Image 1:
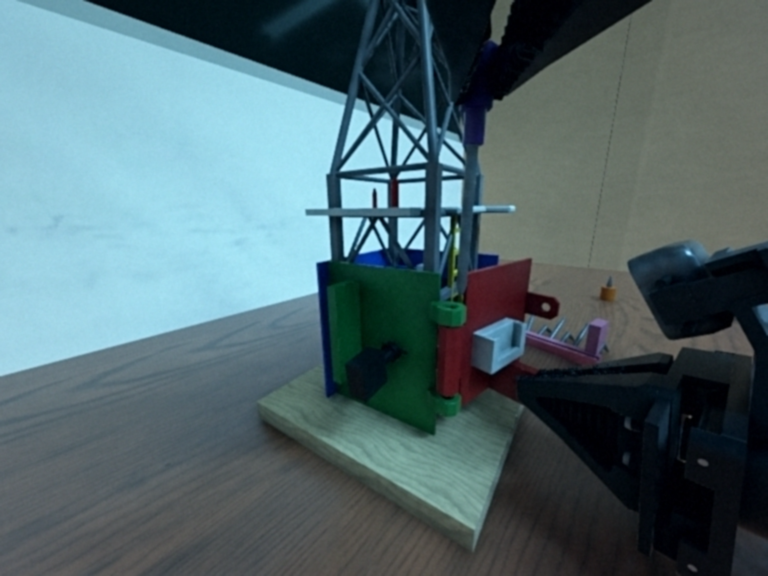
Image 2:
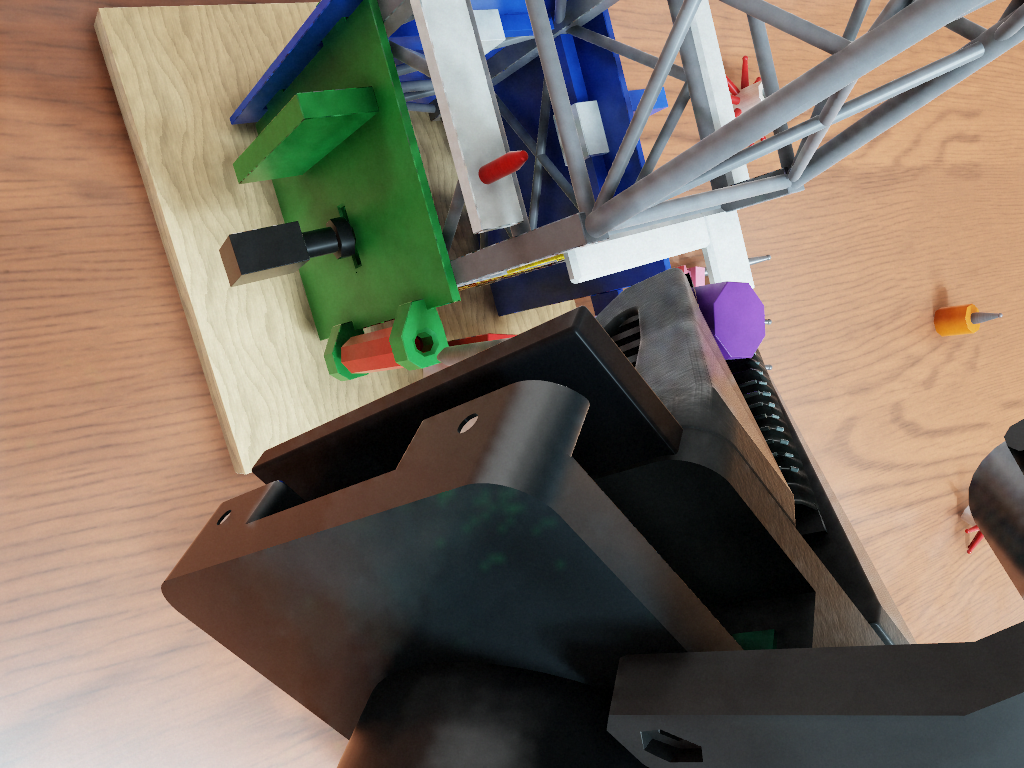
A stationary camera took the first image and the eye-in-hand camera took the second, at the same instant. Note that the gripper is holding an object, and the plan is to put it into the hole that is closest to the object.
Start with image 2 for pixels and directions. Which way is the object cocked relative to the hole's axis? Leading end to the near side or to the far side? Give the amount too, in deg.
0.5° to the near side
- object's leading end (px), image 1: (460, 295)
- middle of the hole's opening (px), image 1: (451, 306)
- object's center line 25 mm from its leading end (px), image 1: (463, 252)
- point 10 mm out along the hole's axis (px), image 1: (451, 290)
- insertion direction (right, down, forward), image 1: [0.01, 0.97, 0.26]
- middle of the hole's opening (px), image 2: (425, 341)
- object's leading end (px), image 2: (439, 357)
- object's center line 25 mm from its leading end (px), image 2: (480, 352)
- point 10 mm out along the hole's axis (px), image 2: (440, 338)
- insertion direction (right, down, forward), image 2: [-0.55, 0.05, 0.83]
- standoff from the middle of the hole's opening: 0.0078 m
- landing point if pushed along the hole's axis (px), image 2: (428, 359)
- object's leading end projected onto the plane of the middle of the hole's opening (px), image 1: (459, 308)
